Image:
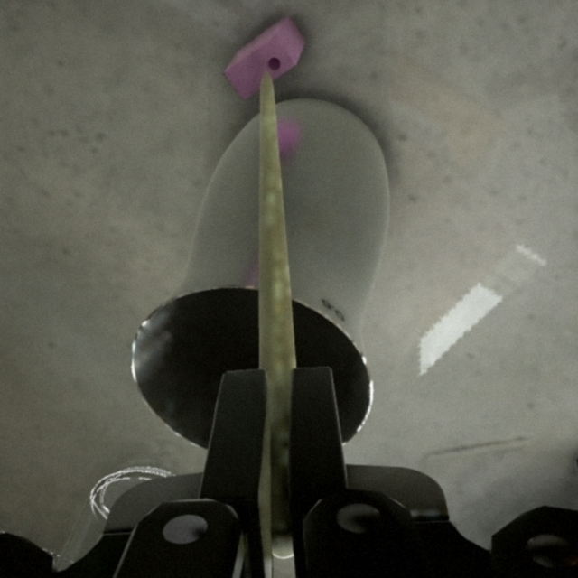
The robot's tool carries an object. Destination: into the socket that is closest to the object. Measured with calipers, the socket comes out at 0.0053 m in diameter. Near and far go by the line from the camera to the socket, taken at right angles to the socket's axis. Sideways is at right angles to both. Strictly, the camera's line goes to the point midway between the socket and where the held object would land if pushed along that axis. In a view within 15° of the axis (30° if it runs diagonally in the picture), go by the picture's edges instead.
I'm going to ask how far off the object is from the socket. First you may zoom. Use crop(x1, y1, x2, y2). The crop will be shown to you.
crop(210, 40, 310, 140)
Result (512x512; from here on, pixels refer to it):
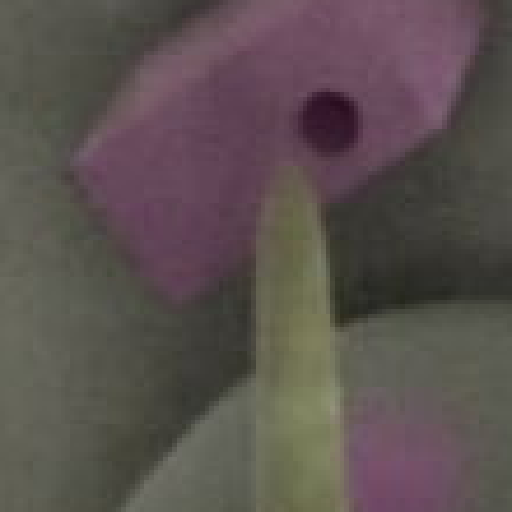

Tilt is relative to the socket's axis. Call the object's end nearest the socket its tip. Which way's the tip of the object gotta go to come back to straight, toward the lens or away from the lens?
Toward

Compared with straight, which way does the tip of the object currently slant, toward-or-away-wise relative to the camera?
Away from the camera

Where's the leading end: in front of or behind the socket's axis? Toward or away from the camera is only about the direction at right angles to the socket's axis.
behind

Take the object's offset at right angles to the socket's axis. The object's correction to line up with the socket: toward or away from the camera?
Toward

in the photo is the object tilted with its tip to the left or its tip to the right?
left

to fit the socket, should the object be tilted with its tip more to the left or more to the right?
right
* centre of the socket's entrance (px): (329, 123)
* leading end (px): (288, 175)
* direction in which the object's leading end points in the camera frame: [-0.04, -0.57, 0.82]
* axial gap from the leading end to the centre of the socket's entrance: 6.1 mm
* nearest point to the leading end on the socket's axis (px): (316, 147)
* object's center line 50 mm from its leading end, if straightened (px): (165, 411)
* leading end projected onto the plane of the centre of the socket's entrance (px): (301, 151)
